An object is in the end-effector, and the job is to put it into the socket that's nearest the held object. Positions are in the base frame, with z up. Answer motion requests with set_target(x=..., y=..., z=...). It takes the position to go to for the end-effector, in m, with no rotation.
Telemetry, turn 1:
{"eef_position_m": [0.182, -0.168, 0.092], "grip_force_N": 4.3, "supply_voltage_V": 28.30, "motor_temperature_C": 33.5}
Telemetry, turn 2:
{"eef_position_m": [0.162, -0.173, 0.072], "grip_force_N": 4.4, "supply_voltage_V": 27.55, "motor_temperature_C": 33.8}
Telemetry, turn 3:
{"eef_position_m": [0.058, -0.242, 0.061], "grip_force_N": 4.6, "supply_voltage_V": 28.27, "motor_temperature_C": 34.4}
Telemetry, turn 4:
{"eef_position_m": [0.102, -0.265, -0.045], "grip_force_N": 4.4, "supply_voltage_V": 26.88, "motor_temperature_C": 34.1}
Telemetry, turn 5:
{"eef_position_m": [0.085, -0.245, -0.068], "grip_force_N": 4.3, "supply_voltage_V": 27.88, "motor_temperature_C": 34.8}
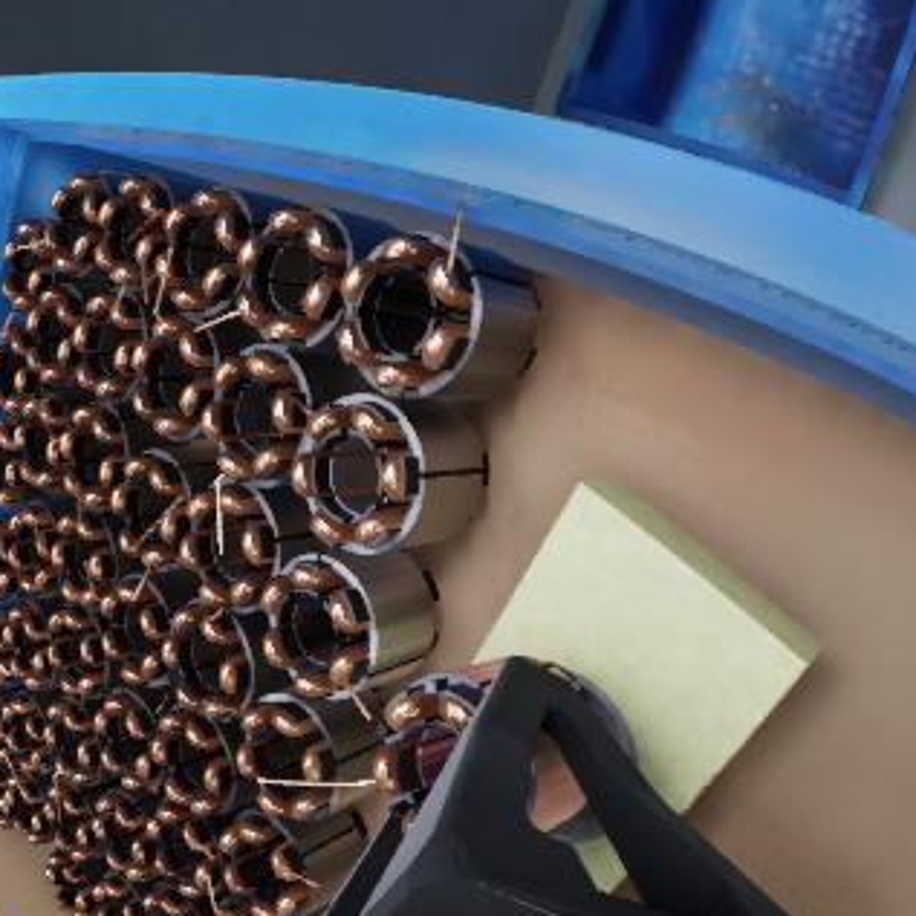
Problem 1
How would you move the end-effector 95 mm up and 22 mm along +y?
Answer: set_target(x=0.085, y=-0.223, z=0.027)
